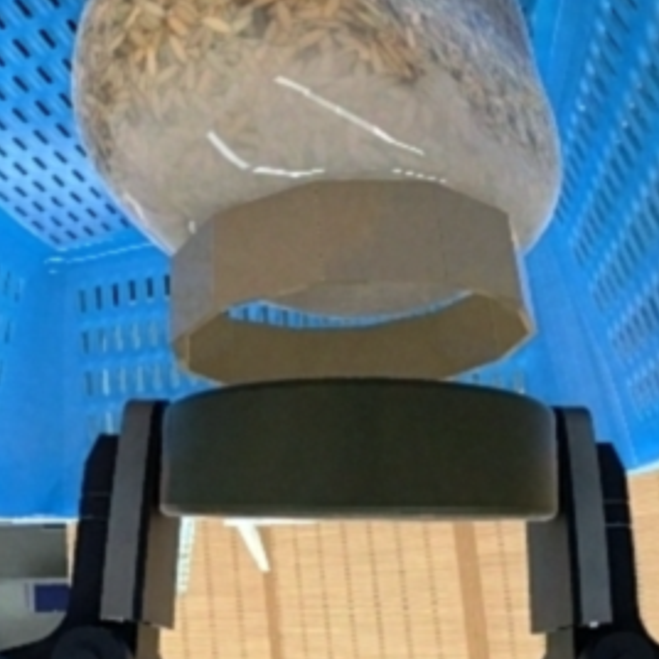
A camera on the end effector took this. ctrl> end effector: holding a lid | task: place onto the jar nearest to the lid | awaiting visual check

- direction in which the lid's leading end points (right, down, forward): [0.02, -0.99, 0.15]
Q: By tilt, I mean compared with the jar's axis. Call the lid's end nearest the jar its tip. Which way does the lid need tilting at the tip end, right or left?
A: Left
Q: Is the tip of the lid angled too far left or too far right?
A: Too far right
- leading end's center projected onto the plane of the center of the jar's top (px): (355, 365)
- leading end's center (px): (359, 417)
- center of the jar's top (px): (355, 351)
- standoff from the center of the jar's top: 9.1 mm
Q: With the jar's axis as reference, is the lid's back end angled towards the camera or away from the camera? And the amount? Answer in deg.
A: away, 2.1 deg
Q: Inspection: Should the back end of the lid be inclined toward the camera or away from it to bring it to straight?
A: The back end should be inclined 2.1° toward the camera.
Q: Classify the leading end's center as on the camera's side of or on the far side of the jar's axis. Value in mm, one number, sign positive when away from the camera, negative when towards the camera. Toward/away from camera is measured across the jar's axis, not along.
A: 8.4
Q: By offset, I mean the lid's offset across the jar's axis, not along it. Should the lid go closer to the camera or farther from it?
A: Closer
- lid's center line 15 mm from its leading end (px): (358, 505)
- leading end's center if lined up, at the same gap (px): (359, 406)
